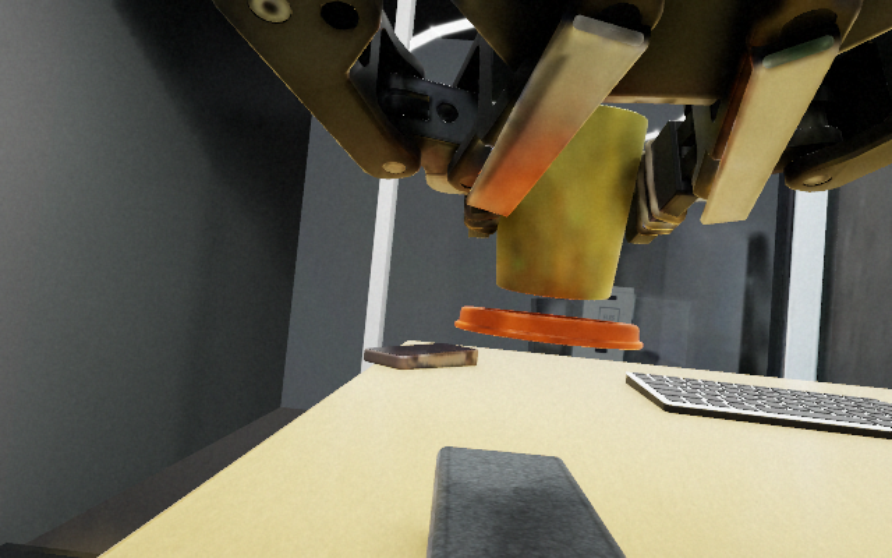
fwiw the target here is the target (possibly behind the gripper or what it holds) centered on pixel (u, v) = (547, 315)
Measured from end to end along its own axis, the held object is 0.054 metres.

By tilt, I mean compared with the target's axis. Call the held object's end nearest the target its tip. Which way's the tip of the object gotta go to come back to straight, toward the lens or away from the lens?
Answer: Toward

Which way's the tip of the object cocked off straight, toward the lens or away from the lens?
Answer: Away
